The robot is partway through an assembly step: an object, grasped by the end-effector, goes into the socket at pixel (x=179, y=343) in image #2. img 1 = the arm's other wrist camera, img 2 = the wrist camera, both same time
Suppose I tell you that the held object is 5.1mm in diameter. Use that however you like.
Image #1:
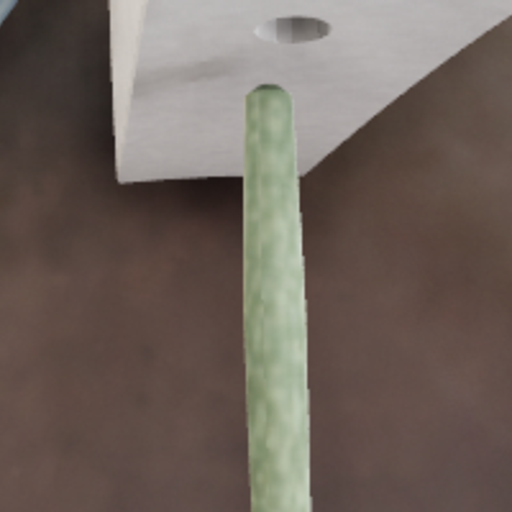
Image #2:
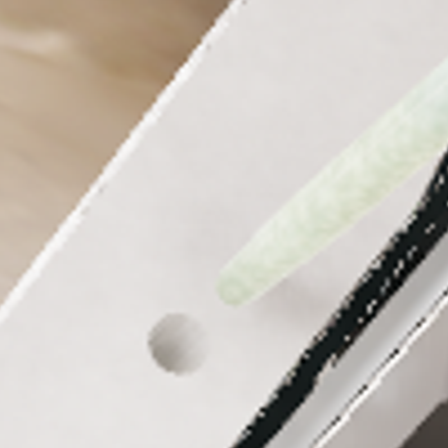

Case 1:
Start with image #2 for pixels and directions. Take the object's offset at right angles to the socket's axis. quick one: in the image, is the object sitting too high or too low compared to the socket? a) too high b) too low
a
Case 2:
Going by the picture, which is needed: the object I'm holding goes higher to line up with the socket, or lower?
lower
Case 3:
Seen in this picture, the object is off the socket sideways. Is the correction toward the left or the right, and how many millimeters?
Toward the left, 3.9 mm
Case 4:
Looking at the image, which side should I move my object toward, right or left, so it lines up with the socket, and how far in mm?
Left, 3.9 mm
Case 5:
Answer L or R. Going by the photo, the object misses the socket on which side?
R
